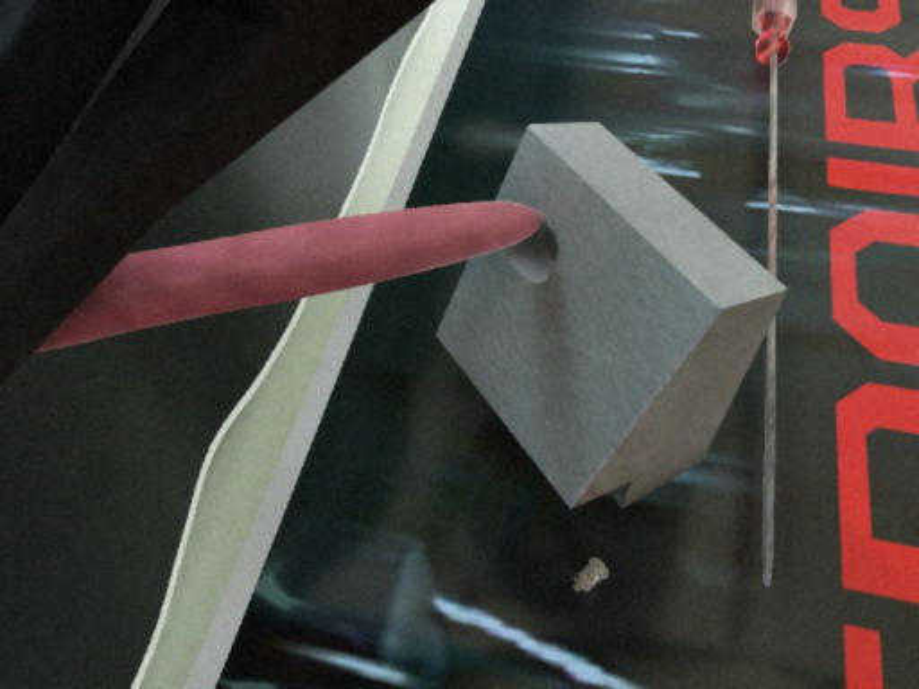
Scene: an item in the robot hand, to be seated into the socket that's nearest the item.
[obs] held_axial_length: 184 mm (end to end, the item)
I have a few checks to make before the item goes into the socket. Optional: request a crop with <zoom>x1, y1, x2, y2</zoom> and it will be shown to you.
<zoom>410, 90, 620, 300</zoom>
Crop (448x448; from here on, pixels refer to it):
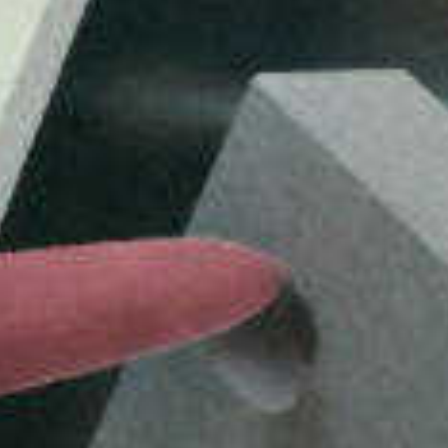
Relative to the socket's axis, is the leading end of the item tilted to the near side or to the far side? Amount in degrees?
2° to the near side
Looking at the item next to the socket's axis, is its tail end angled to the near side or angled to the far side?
Far side
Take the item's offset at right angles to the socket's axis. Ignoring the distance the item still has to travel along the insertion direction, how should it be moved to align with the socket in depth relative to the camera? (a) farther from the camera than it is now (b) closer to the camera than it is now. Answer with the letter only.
a
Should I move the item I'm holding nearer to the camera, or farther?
I should move it farther.
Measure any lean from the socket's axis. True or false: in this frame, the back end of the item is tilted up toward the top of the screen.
False
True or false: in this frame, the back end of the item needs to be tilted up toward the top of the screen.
True
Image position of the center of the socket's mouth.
(259, 335)
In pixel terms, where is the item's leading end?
(274, 272)
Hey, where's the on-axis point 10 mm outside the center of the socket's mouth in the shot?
(179, 349)
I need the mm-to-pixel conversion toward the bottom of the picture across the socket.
10.8
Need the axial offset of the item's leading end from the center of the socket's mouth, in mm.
1.4
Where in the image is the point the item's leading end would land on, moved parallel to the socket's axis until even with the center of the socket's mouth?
(285, 270)
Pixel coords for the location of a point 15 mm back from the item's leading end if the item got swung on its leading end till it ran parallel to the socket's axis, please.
(148, 289)
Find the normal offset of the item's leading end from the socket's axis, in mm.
7.0
